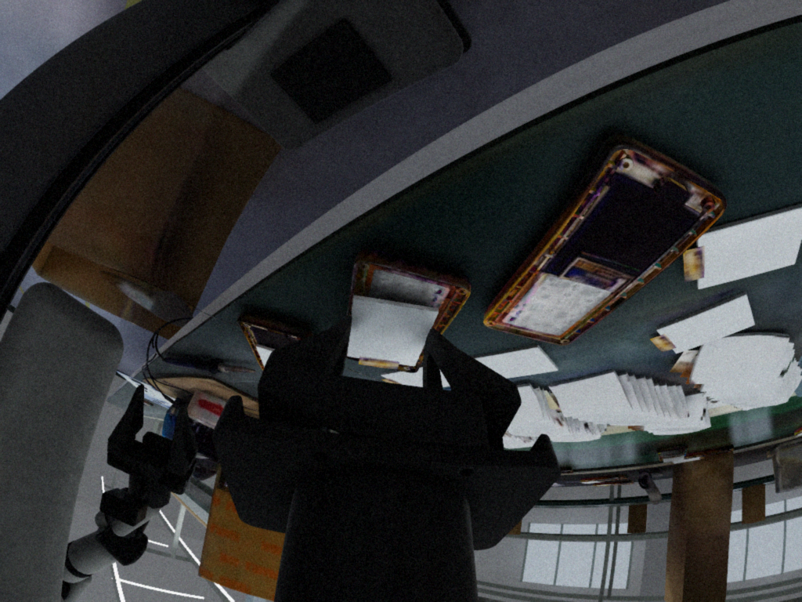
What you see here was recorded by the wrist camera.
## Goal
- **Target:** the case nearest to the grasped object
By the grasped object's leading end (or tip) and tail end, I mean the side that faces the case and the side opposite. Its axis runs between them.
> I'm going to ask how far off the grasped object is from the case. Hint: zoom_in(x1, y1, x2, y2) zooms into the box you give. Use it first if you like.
zoom_in(280, 140, 530, 390)
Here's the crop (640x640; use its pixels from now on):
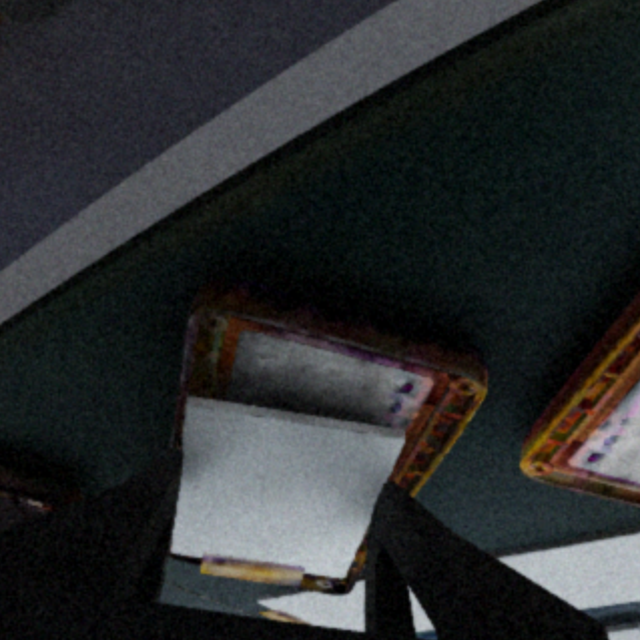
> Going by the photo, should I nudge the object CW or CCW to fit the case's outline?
Nudge it 2° CW.
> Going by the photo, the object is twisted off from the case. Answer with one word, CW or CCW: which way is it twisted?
CCW
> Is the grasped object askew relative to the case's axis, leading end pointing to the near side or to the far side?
Far side
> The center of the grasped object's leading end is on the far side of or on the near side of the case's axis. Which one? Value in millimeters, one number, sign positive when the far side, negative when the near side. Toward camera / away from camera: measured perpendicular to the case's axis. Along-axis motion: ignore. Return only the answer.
-11.4
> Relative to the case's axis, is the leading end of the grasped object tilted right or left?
Left
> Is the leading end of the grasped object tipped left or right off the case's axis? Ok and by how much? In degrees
5 deg left
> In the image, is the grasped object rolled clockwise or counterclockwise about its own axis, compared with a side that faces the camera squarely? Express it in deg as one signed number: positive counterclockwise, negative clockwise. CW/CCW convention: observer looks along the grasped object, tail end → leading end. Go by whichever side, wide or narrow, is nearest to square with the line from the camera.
-5
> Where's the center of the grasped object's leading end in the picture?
(276, 493)
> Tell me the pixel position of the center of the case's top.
(284, 487)
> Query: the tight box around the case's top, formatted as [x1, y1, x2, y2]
[153, 294, 501, 598]
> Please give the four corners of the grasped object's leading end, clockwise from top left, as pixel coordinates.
(187, 394), (406, 429), (345, 570), (172, 544)
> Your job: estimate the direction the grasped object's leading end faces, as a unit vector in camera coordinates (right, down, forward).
[0.07, -0.79, 0.61]
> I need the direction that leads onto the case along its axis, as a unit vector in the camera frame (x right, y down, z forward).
[0.17, -0.84, 0.51]
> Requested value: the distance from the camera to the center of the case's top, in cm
21.2 cm
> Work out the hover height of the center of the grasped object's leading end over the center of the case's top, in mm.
7.5
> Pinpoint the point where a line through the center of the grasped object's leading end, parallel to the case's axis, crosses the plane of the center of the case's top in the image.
(282, 463)
